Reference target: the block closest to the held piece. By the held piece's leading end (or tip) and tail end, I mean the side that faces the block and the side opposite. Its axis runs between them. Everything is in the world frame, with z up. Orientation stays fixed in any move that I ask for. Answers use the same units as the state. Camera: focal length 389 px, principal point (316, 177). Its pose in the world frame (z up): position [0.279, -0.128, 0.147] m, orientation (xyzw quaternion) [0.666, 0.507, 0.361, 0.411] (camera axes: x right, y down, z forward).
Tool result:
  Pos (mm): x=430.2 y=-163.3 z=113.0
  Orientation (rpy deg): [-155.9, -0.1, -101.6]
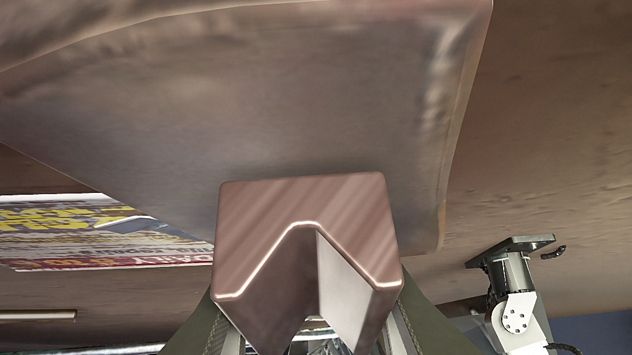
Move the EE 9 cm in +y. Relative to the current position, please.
x=0.0 y=90.0 z=0.0
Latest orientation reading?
[-155.9, -0.1, -101.6]
